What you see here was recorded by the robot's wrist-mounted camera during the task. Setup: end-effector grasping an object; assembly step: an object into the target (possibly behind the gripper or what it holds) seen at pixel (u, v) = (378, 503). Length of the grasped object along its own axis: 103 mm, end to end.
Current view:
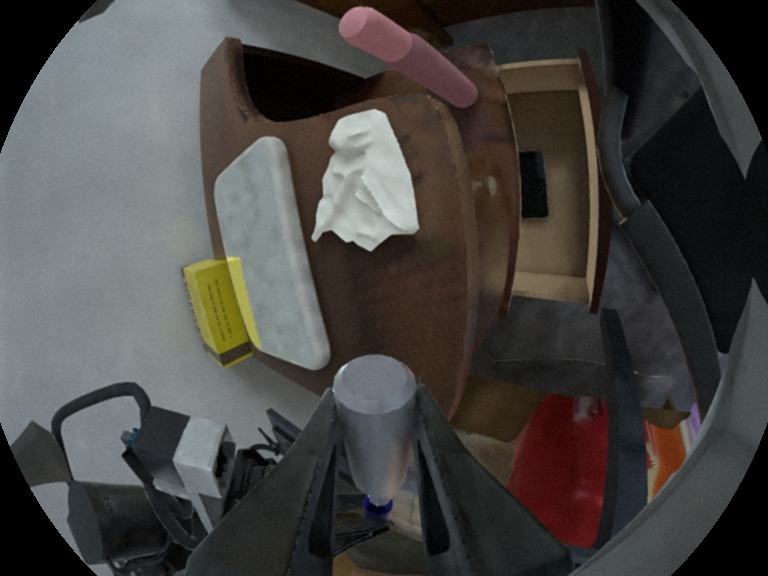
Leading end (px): (379,495)
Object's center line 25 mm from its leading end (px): (378,479)
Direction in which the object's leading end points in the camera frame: [0.01, 0.89, 0.45]
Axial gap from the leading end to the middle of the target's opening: 10.2 mm
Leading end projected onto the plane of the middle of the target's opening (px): (378,502)

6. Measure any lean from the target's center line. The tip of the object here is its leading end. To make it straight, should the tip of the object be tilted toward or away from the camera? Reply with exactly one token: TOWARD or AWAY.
TOWARD

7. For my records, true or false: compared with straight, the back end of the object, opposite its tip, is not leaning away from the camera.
True

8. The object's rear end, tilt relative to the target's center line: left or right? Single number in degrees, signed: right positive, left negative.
-5

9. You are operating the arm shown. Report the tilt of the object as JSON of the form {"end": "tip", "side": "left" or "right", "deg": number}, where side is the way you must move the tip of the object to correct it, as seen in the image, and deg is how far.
{"end": "tip", "side": "left", "deg": 5}

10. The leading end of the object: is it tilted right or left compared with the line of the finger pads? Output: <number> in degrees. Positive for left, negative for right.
-1
